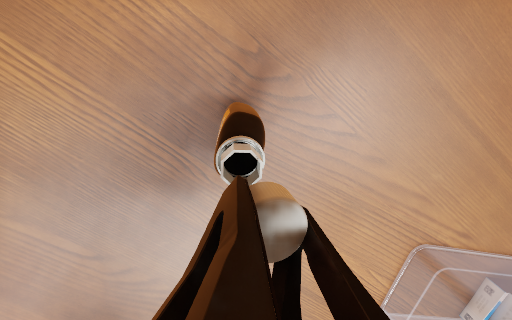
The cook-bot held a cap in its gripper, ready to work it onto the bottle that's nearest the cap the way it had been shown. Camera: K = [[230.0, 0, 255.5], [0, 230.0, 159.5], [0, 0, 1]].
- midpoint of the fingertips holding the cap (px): (267, 203)

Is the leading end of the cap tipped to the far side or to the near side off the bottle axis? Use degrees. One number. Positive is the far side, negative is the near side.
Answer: +2.9
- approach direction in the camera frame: [-0.10, -0.34, 0.93]
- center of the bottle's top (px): (241, 169)

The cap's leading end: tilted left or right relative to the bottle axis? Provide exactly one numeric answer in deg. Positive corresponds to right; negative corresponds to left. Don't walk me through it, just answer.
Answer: -8.5
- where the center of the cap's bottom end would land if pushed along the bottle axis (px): (256, 183)
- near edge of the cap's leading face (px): (257, 182)
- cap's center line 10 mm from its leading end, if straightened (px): (266, 226)
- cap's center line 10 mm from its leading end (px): (269, 224)
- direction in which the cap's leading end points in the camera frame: [-0.24, -0.26, 0.93]

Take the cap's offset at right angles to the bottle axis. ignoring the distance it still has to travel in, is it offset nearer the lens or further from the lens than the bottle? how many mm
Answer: further from the lens, 10 mm
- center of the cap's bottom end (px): (262, 212)
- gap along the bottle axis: 29 mm
